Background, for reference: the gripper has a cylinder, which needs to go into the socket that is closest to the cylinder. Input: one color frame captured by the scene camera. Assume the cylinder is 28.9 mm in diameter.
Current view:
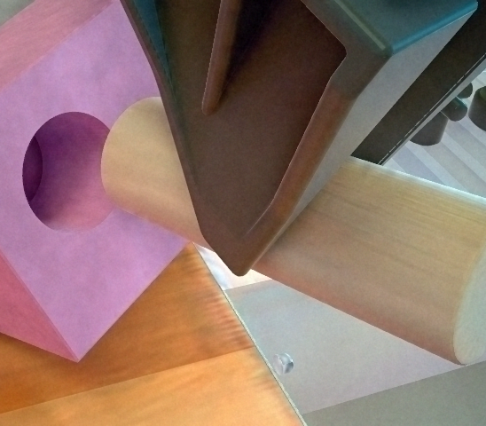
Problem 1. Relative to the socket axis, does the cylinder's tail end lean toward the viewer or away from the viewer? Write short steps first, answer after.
If it were straight, the cylinder would be seen about 40° from end-on
It's seen about 47° from end-on
Its tail end leans 47 - 40 = 7° away from the viewer, so its leading end points toward the viewer
=> Away
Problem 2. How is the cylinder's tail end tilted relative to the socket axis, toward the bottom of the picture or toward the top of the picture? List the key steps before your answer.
Leading end at (144, 154)
50 mm back along its center line: (312, 219)
If it were straight, that would be at (306, 162)
The difference has a component of 56.4 px toward the bottom of the picture
At about 5.01 px/mm, that's 56.4 / 5.01 = 11.3 mm
Its tail end leans asin(11.3 / 50) = 13° that way, so its leading end points toward the top of the picture
=> Down
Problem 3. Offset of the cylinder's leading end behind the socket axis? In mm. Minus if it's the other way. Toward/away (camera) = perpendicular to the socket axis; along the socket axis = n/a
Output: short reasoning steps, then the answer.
Leading end at (144, 154), socket at (75, 173)
Gap along the axis ≈ 13.9 mm
Pushed straight in, it lands at (110, 152)
Its miss has a component of 33.2 px away from the viewer
Scale that way ≈ 3.22 px/mm
Offset = 33.2 / 3.22 = 10.3 mm
=> 10.3
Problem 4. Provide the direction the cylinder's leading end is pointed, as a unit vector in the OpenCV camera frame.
[-0.70, -0.31, 0.65]
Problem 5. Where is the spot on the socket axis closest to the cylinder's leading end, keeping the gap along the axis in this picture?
(109, 176)
